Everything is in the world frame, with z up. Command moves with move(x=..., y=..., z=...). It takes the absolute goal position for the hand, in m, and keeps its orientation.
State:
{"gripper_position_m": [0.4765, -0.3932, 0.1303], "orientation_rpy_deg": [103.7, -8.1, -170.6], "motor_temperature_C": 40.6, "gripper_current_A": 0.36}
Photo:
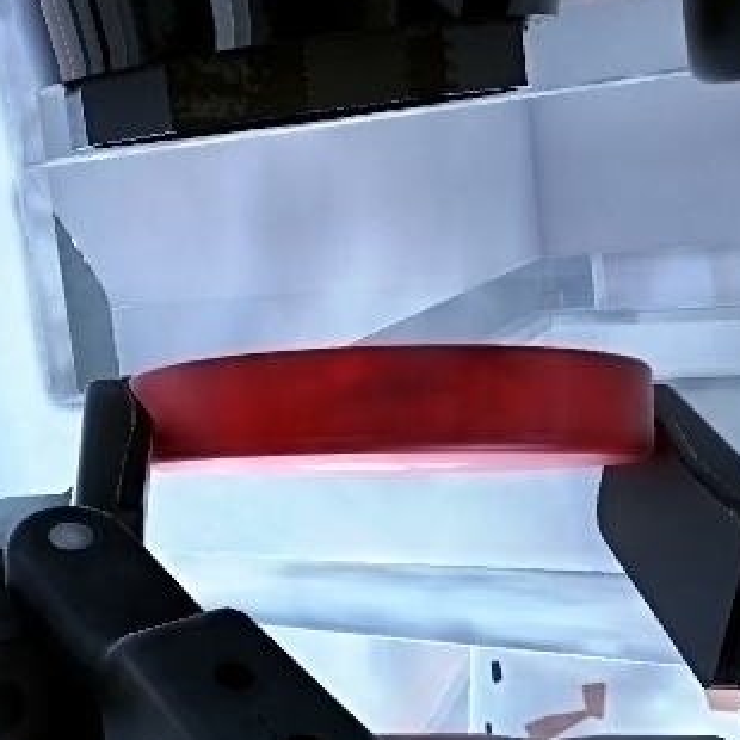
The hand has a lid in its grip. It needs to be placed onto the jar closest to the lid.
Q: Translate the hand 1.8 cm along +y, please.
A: move(x=0.4765, y=-0.3752, z=0.1303)
